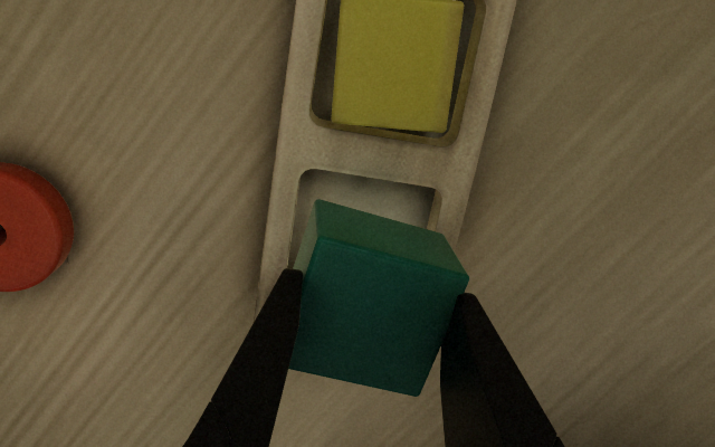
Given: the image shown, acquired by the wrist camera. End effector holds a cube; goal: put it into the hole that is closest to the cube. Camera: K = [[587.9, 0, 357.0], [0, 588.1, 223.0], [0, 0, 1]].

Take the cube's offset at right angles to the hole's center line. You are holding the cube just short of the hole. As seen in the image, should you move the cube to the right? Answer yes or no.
Yes

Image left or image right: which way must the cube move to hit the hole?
Image right

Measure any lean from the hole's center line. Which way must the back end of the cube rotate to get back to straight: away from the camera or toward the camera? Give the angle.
Toward the camera, 2°

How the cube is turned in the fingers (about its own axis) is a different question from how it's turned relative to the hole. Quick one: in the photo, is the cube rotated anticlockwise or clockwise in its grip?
It's rotated clockwise in its grip.

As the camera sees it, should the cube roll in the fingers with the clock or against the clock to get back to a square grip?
against the clock

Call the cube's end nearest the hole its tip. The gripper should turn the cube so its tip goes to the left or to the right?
So the tip goes to the right.

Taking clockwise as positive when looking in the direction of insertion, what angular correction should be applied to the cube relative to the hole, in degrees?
-8°

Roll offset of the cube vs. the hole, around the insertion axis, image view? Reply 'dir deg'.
cw 8
